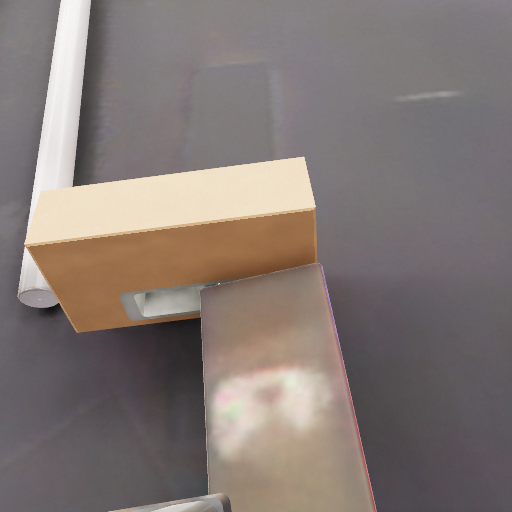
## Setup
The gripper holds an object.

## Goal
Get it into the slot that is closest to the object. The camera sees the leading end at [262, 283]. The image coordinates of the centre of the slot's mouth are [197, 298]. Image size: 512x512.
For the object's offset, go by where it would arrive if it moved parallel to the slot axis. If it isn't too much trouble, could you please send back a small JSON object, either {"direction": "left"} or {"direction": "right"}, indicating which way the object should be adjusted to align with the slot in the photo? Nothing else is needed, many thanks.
{"direction": "left"}
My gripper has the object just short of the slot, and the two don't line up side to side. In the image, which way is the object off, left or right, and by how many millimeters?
Right, 28.1 mm
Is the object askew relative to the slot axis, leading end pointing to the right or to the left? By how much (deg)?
Left, 1.2°
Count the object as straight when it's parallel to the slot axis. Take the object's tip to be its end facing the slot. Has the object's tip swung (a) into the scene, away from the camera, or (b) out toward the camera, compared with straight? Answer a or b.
b
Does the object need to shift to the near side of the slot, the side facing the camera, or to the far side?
far
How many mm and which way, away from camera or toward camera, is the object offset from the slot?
10.2 mm toward the camera.
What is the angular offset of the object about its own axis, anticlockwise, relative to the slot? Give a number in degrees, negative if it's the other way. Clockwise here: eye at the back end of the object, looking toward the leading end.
7.4
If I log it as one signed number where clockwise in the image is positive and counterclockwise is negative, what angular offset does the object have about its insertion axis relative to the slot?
-7.4°
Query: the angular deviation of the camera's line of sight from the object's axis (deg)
54.7°
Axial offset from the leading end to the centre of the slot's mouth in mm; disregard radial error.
2.1 mm
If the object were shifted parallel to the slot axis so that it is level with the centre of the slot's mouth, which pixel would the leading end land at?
[262, 279]
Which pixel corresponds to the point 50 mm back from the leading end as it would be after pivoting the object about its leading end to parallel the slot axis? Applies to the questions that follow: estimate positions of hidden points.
[274, 389]
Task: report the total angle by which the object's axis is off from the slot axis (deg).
5.2°
